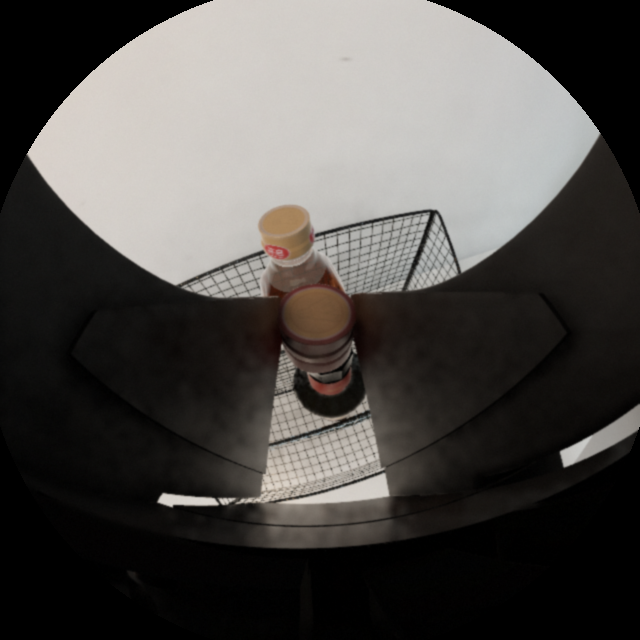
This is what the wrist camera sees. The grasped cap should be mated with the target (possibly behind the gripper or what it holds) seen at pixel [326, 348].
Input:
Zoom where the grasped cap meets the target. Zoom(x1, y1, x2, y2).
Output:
zoom(260, 290, 370, 400)
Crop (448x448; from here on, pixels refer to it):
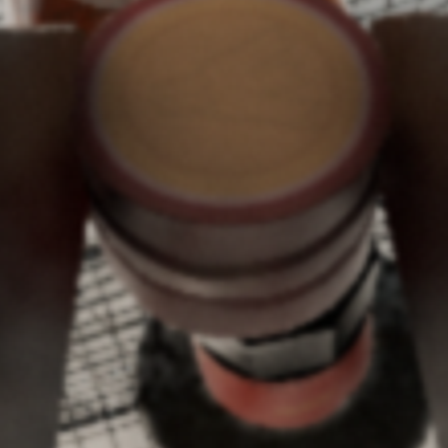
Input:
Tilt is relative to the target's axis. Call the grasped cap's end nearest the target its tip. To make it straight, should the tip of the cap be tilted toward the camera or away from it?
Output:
The tip should be tilted 11° away from the camera.
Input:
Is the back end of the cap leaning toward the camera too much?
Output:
No
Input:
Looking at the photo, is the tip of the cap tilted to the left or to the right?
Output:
To the left.
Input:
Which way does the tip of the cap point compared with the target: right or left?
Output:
Left
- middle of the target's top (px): [269, 238]
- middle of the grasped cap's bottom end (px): [235, 221]
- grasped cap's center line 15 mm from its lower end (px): [231, 144]
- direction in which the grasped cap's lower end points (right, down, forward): [0.02, 0.62, 0.78]
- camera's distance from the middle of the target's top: 11.5 cm
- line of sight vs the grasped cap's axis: 32°
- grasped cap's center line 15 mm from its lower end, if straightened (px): [223, 170]
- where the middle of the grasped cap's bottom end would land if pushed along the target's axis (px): [239, 237]
